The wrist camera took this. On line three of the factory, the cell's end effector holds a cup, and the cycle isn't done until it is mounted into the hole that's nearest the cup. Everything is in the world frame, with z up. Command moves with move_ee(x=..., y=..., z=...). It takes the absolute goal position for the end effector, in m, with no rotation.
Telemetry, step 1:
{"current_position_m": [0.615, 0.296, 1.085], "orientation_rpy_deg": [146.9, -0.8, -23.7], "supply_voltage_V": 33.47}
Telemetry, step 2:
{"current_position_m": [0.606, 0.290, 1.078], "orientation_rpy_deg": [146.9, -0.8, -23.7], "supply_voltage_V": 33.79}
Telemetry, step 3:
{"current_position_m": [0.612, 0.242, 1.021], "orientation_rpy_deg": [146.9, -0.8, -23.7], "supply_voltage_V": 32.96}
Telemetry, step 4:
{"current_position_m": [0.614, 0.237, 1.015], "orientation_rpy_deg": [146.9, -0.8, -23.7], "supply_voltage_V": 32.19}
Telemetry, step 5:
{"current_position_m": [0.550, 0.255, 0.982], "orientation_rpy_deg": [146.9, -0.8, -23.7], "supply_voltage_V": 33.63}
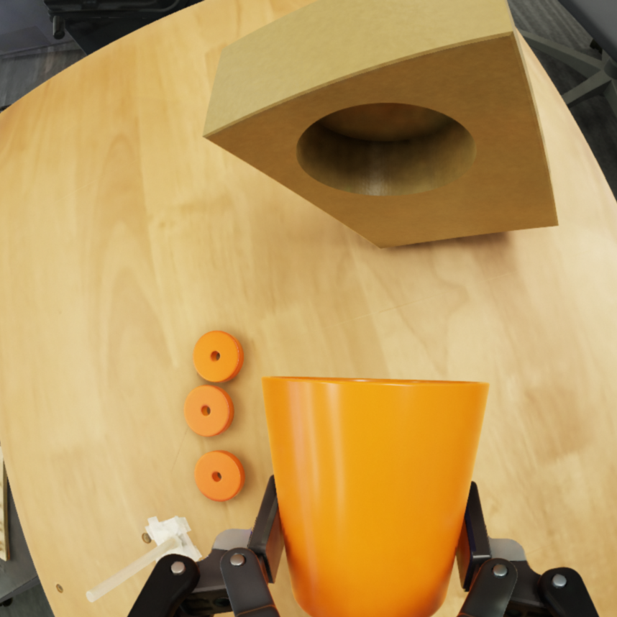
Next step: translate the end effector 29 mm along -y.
move_ee(x=0.550, y=0.226, z=0.982)
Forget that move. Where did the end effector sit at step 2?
[0.606, 0.290, 1.078]
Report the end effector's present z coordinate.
0.982 m
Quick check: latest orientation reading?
[146.9, -0.8, -23.7]
